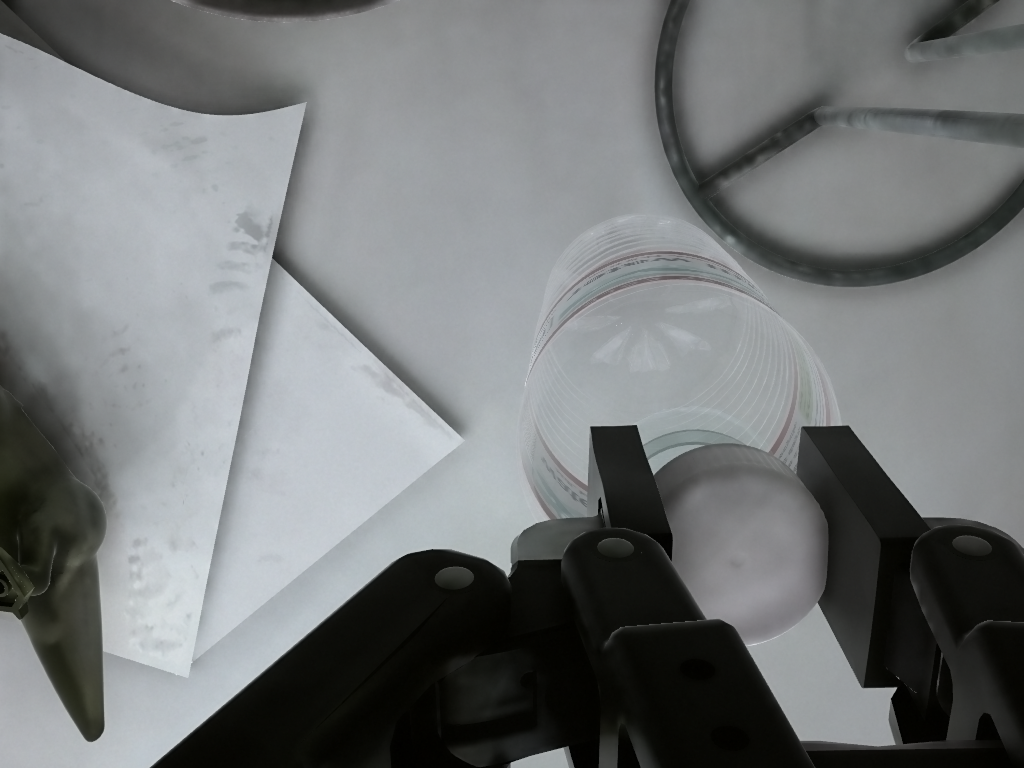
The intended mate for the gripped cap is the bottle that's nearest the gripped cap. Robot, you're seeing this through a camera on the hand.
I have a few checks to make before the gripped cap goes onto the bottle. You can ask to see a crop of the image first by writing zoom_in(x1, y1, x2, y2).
zoom_in(500, 350, 850, 700)
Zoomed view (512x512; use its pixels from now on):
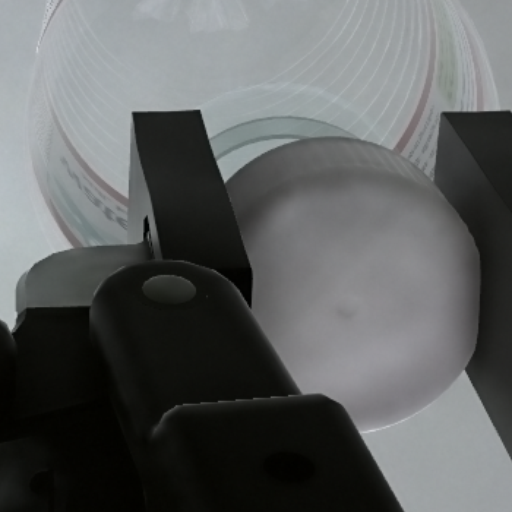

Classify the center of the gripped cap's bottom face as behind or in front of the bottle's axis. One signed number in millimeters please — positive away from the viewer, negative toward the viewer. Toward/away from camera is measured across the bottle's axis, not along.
-2

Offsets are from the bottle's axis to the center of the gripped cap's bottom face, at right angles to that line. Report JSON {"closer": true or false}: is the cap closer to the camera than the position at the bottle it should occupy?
{"closer": true}
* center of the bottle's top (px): (283, 241)
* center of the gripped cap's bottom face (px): (325, 267)
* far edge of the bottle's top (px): (316, 355)
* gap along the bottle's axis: 15 mm
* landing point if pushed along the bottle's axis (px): (309, 216)
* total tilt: 5 degrees
